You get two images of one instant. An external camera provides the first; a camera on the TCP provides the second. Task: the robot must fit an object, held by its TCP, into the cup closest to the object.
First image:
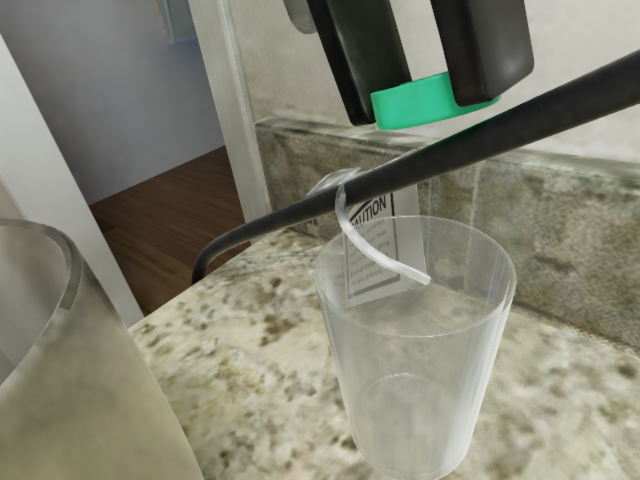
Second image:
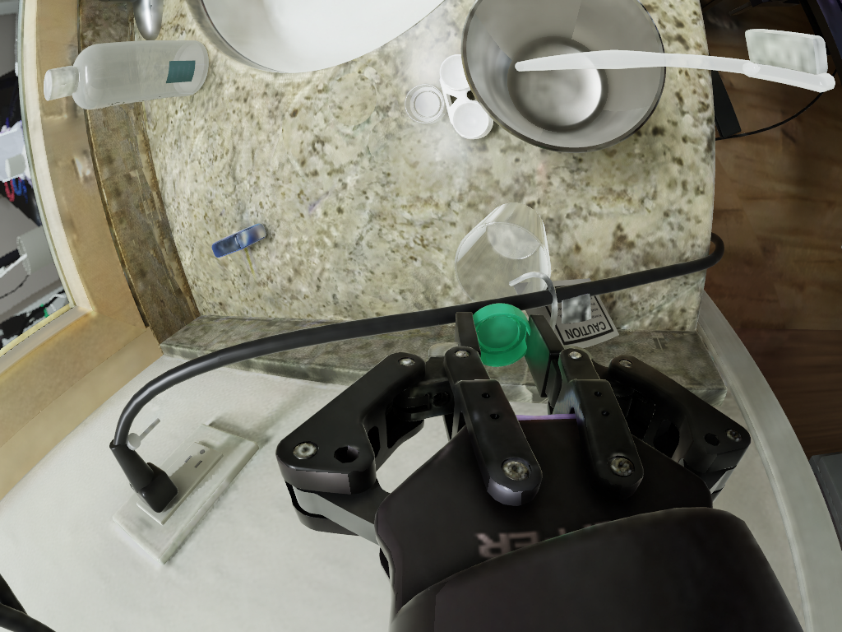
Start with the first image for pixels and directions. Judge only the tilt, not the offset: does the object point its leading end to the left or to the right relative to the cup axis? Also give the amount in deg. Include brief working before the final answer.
Leading end at (437, 115)
10 mm back along its center line: (430, 73)
If it were straight, that would be at (439, 73)
The difference has a component of 8.6 px to the left
At about 4.34 px/mm, that's 8.6 / 4.34 = 2.0 mm
Its back end leans asin(2.0 / 10) = 12° that way, so its leading end points to the right
=> 12° right
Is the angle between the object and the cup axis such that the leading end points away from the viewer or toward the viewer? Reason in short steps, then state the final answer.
Leading end at (437, 115)
10 mm back along its center line: (430, 73)
If it were straight, that would be at (439, 73)
The difference has a component of 1.8 px away from the viewer
At about 0.93 px/mm, that's 1.8 / 0.93 = 1.9 mm
Its back end leans asin(1.9 / 10) = 11° that way, so its leading end points toward the viewer
=> Toward
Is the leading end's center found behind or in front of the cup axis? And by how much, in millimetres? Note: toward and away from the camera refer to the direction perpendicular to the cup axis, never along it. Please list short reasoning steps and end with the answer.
The first image: leading end at (437, 115), cup at (409, 263)
The second image: leading end at (497, 329), cup at (501, 269)
Let g be the gap along the axis, d the offset away from the first image's camera, and s the offset to the right in the first image
s ≈ 5.9 mm
In the first image it looks 37.4 mm out along the axis: 0.79 g + 0.61 d - 0.02 s = 37.4
In the second image it looks 7.9 mm across the axis (right is positive): 0.75 d - 0.67 s = 7.9
Solving: g = 35.3 mm, d = 15.8 mm
=> 15.8 mm behind
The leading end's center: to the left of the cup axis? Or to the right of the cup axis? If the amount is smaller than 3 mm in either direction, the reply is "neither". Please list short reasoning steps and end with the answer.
Leading end at (437, 115), cup at (409, 263)
Gap along the axis ≈ 35.2 mm
Pushed straight in, it lands at (431, 232)
Its miss has a component of 21.4 px to the right
Scale that way ≈ 3.6 px/mm
Offset = 21.4 / 3.6 = 5.9 mm
=> Right
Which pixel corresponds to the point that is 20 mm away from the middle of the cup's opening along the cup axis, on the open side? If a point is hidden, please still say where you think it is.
(410, 198)
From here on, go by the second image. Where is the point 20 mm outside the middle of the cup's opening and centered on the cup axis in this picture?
(496, 284)
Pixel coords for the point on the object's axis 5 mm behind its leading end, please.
(498, 336)
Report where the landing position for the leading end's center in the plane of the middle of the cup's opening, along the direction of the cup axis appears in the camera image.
(506, 297)
